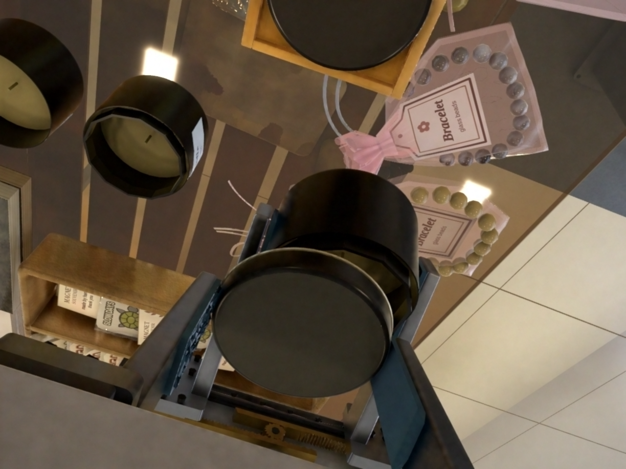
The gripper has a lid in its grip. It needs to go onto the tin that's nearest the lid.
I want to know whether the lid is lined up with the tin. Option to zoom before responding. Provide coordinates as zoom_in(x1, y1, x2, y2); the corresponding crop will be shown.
zoom_in(160, 100, 470, 410)
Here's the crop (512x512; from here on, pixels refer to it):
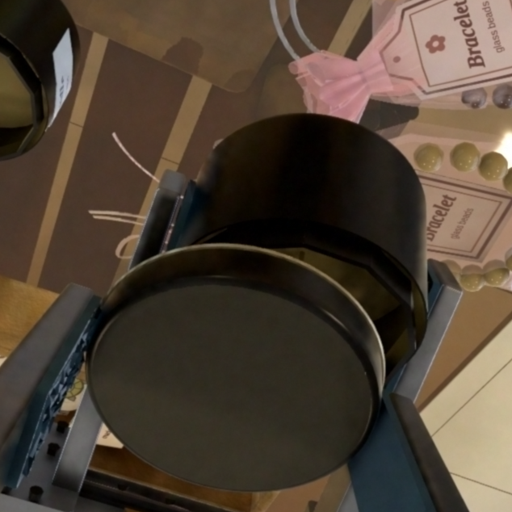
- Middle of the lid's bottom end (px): (236, 363)
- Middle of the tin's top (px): (289, 331)
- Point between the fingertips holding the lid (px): (230, 379)
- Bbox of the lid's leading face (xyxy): [93, 242, 384, 463]
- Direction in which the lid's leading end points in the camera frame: [0.13, -0.54, 0.83]
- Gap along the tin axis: 12.0 mm
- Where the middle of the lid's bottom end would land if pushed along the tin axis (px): (243, 323)
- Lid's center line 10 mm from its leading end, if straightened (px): (228, 400)

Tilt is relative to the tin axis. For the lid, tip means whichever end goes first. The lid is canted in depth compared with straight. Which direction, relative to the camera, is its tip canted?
Away from the camera

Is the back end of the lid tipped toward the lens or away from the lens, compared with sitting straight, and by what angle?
Toward the lens, 10°
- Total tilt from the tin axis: 10 degrees
